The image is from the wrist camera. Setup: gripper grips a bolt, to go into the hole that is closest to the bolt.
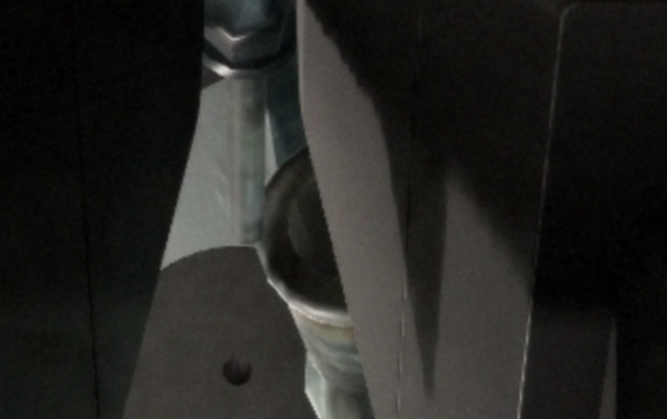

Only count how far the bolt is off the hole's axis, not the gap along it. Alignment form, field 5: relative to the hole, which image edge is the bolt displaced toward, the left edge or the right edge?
Left edge

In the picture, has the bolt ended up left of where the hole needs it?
Yes

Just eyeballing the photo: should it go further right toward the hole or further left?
It should go further right.

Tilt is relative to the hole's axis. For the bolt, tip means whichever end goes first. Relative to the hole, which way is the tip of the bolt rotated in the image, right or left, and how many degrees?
Right, 3.1 degrees

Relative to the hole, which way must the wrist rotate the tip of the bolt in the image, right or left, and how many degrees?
Left, 3.1 degrees
